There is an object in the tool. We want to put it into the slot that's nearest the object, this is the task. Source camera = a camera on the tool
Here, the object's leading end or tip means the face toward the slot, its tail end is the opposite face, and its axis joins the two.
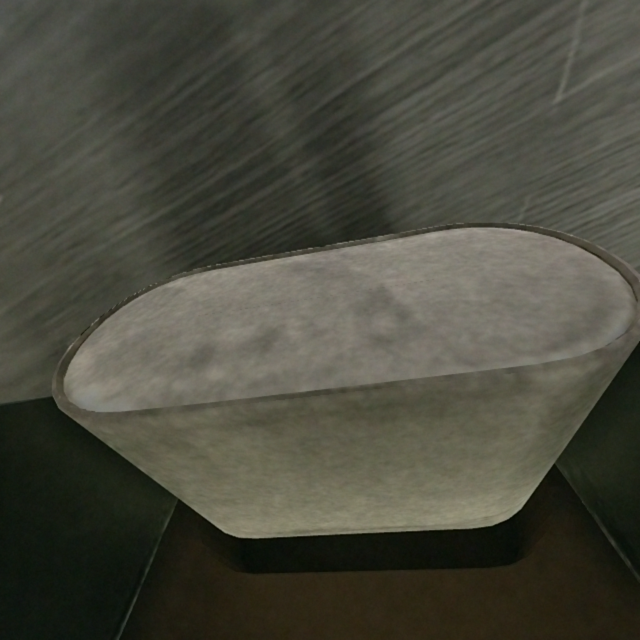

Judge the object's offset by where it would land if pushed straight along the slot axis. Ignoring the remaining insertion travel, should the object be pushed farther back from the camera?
No.

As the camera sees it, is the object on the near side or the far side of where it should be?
the far side

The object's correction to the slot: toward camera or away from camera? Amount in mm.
Toward camera, 3.2 mm.
